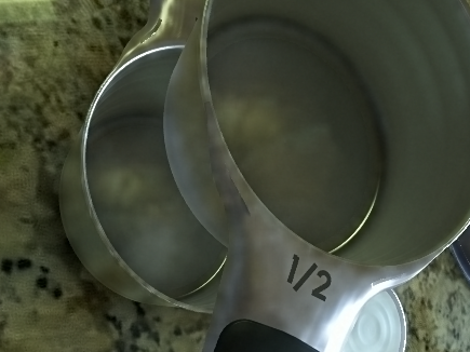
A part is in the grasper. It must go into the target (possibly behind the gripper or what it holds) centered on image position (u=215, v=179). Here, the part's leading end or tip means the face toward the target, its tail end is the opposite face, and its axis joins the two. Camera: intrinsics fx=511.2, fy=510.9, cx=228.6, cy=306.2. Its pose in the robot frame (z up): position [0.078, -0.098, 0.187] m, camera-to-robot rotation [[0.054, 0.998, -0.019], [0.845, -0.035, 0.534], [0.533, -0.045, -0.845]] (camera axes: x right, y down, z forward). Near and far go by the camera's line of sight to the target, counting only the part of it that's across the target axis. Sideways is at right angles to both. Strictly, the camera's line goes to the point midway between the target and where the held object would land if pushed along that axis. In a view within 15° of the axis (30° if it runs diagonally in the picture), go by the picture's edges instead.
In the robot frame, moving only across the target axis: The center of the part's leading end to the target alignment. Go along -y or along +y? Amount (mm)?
1.3 mm +y
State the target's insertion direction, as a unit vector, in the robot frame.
[0.00, 0.00, -1.00]
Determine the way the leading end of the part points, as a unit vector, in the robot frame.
[-0.01, 0.15, -0.99]
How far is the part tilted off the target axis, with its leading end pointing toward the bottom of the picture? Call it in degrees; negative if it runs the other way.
4
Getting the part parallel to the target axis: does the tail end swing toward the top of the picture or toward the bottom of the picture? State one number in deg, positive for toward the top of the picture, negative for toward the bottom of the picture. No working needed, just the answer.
-4
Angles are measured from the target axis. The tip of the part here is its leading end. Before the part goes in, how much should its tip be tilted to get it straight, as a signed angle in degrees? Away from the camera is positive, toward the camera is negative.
-8°
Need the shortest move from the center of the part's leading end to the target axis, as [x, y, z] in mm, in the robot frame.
[-0.6, 1.3, 0.0]
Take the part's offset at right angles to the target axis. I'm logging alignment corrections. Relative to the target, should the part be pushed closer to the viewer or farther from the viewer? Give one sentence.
It should be pushed farther from the viewer.
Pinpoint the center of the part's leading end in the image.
(283, 144)
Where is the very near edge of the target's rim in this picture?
(105, 234)
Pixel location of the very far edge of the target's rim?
(300, 136)
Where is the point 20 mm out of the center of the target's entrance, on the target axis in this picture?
(250, 161)
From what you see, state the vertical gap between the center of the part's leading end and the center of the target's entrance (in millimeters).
37.1
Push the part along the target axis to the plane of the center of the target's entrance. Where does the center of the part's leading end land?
(211, 180)
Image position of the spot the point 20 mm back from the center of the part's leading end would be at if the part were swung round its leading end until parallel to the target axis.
(338, 116)
